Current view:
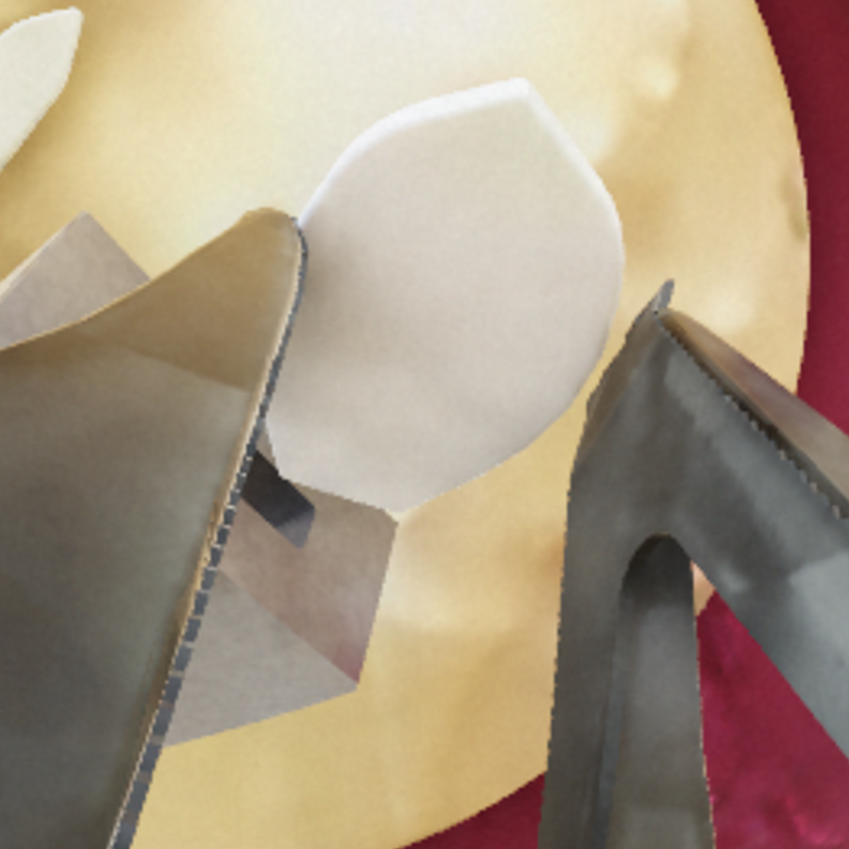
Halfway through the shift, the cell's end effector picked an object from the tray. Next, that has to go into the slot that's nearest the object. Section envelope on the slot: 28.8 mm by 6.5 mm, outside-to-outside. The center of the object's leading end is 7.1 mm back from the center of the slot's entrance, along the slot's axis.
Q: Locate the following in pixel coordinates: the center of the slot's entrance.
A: [205, 431]
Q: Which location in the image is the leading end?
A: [337, 488]
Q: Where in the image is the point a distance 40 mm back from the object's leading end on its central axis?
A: [534, 109]
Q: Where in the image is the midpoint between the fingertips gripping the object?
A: [453, 323]
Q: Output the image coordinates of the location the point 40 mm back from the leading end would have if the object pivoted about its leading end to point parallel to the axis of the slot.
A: [732, 254]
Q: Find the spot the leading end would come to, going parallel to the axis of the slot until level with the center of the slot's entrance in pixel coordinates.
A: [281, 516]
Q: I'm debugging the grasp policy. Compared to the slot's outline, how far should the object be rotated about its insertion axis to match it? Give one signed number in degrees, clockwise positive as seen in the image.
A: 1.8°
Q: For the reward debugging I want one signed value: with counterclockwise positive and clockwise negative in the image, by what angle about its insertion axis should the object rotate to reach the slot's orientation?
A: -1.8°
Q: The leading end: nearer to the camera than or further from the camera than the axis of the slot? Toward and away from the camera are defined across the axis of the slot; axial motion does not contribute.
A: further
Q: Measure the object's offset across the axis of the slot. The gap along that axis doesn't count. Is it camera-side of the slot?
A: No.
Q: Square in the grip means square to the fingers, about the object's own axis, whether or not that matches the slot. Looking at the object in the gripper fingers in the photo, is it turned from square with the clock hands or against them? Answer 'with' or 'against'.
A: with
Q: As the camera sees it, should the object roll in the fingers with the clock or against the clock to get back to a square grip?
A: against the clock
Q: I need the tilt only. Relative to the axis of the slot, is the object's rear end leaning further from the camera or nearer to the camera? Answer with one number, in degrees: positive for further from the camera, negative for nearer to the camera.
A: -13.7
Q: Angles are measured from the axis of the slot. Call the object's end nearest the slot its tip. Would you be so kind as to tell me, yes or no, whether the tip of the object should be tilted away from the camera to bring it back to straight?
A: No
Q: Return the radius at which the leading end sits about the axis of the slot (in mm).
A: 10.9 mm
